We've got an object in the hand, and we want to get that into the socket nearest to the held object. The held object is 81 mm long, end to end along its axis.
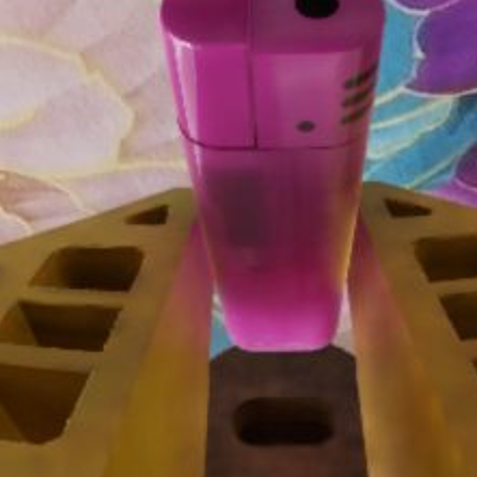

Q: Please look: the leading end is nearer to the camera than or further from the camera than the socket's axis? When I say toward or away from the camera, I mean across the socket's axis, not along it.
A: further
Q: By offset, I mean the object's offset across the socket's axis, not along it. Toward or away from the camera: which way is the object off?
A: Away from the camera
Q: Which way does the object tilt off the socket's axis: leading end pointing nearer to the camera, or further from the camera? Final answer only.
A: further
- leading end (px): [282, 326]
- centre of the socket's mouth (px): [284, 421]
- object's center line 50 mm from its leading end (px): [276, 188]
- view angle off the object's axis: 19°
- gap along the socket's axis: 20.7 mm
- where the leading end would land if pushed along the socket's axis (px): [284, 379]
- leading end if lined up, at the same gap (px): [282, 371]
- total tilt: 14°
